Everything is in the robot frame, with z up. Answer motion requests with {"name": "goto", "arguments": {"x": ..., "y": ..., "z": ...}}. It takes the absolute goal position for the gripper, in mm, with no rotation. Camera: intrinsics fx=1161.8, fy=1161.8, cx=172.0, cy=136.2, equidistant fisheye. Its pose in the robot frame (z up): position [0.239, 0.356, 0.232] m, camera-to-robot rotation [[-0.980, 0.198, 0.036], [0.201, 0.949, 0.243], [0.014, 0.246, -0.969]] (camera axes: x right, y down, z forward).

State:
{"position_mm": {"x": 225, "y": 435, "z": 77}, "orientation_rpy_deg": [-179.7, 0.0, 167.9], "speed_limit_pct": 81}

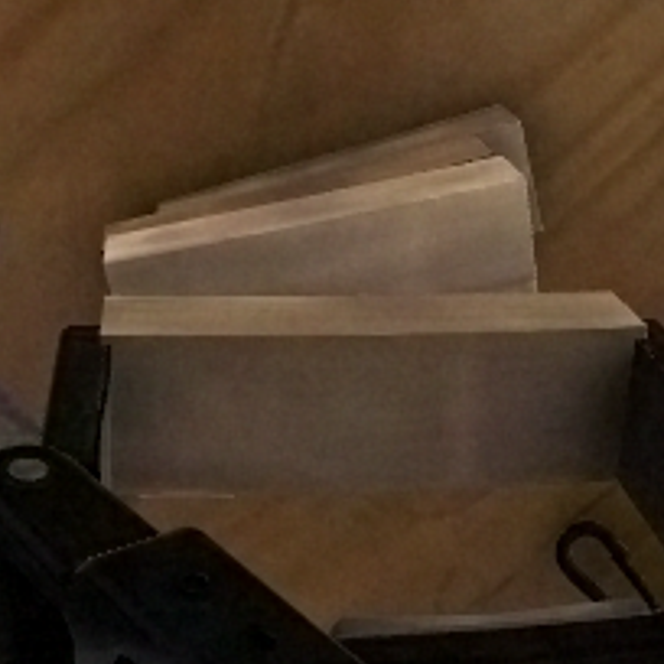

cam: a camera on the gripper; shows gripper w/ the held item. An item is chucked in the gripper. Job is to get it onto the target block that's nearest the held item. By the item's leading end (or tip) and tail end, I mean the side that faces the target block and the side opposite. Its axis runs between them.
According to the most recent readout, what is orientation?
[-179.7, 0.0, 167.9]
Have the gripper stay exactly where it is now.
{"name": "goto", "arguments": {"x": 225, "y": 435, "z": 77}}
